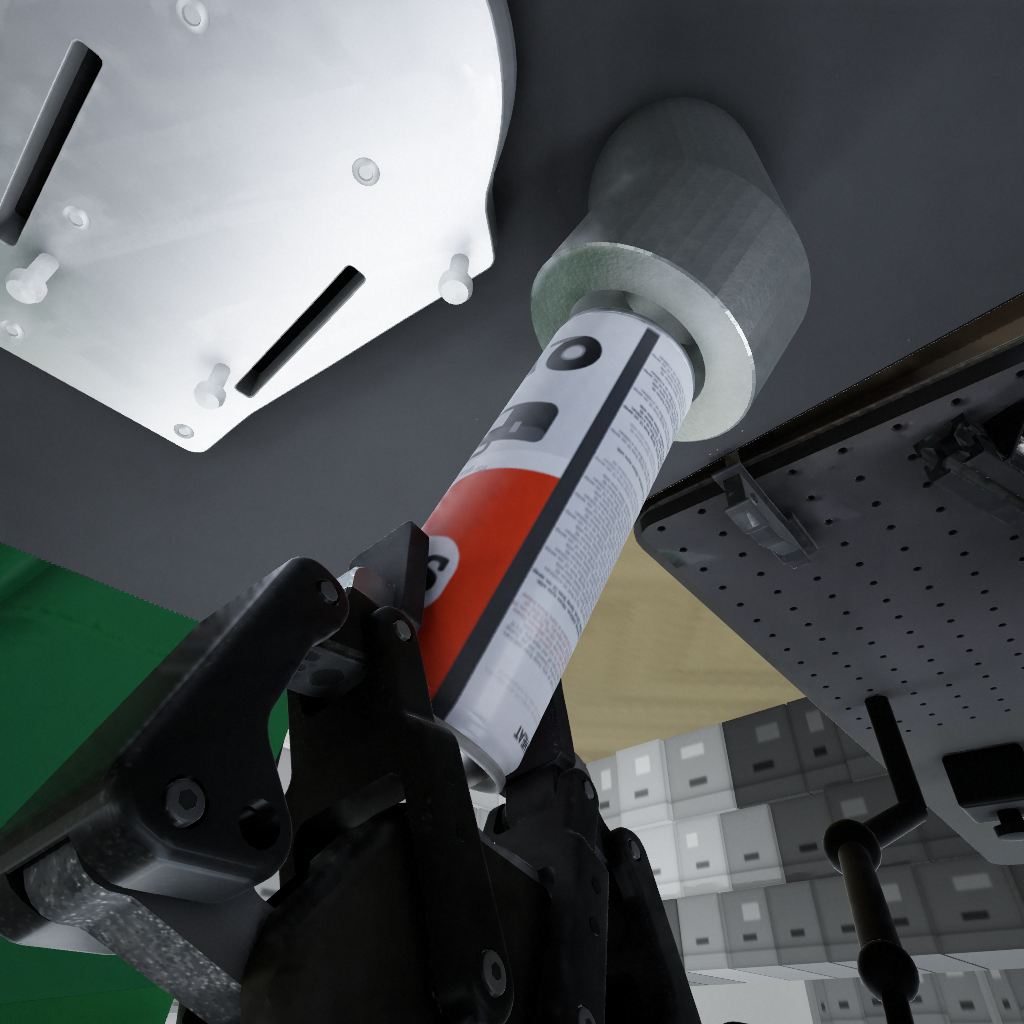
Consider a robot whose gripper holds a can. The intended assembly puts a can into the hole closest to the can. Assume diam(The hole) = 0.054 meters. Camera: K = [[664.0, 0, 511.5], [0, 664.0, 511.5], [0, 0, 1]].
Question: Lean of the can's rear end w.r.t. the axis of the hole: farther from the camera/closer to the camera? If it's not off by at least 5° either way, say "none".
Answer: closer
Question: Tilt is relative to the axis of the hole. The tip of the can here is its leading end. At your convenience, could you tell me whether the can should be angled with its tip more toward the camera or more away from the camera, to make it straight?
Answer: Toward
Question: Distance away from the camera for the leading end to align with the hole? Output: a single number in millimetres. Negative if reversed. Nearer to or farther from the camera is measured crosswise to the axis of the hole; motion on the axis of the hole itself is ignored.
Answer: 0
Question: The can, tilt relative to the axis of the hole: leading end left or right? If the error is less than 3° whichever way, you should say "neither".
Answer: left
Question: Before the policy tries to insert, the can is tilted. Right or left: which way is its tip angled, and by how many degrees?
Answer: Left, 4.4 degrees
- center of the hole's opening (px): [633, 354]
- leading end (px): [622, 370]
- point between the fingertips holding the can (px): [459, 608]
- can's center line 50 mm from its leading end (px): [563, 471]
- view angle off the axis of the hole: 51.7°
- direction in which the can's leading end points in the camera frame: [0.45, -0.74, 0.50]
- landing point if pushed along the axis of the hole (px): [633, 355]
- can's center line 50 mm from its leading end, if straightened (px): [546, 474]
